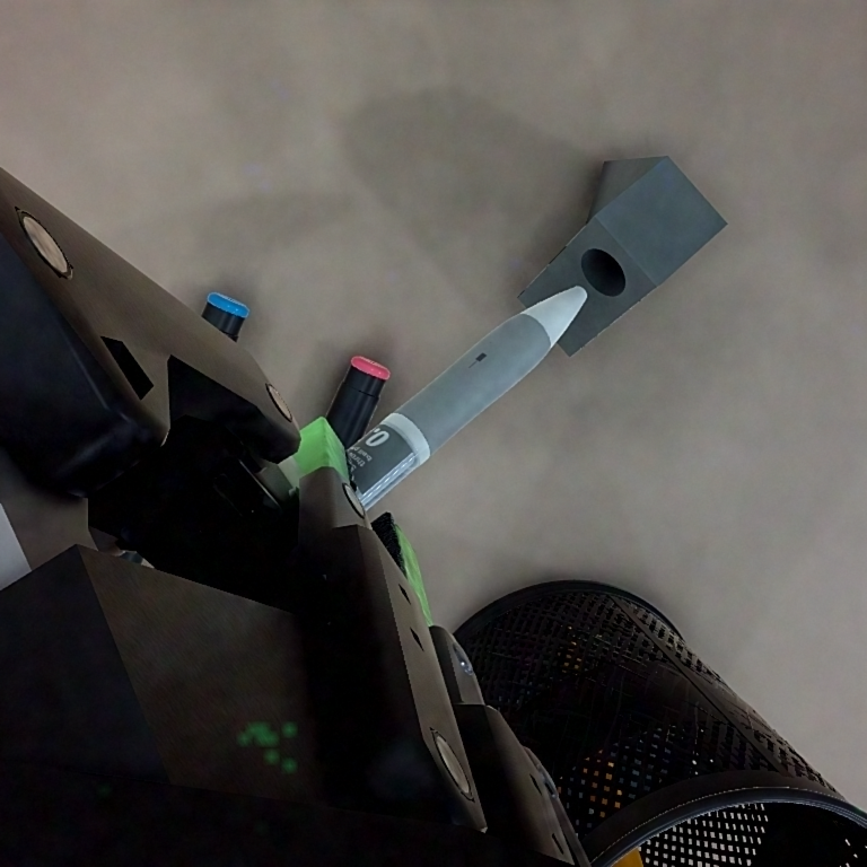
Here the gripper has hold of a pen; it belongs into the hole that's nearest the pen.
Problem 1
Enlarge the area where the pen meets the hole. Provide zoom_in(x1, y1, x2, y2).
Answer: zoom_in(470, 200, 700, 430)
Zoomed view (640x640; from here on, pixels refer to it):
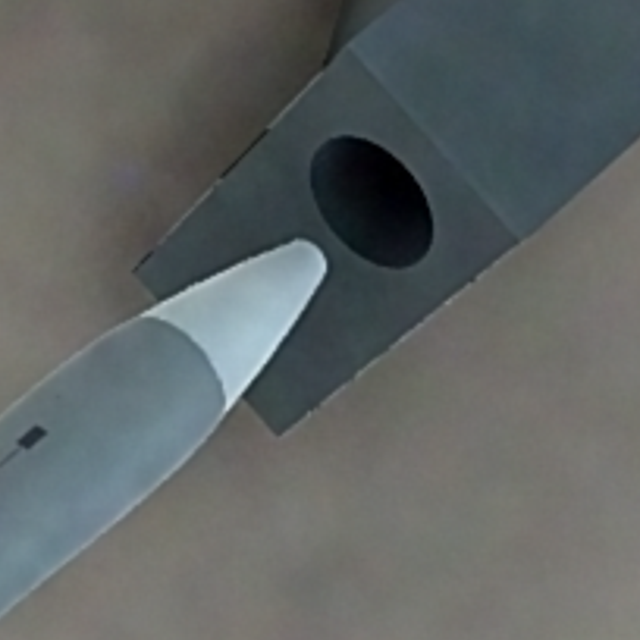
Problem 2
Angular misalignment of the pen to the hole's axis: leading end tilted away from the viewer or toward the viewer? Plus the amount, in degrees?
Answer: 0°
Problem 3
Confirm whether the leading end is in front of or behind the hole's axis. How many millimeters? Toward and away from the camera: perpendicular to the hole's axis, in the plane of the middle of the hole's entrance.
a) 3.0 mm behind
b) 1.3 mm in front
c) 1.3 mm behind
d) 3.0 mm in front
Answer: a
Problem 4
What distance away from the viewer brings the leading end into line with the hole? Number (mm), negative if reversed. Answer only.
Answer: -3.0
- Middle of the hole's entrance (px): x=370, y=203
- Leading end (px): x=310, y=257
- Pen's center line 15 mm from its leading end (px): x=178, y=367
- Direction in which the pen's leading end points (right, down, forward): [0.69, -0.59, 0.42]
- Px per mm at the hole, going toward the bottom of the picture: 13.5
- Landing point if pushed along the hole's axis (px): x=352, y=221
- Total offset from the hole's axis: 3.0 mm
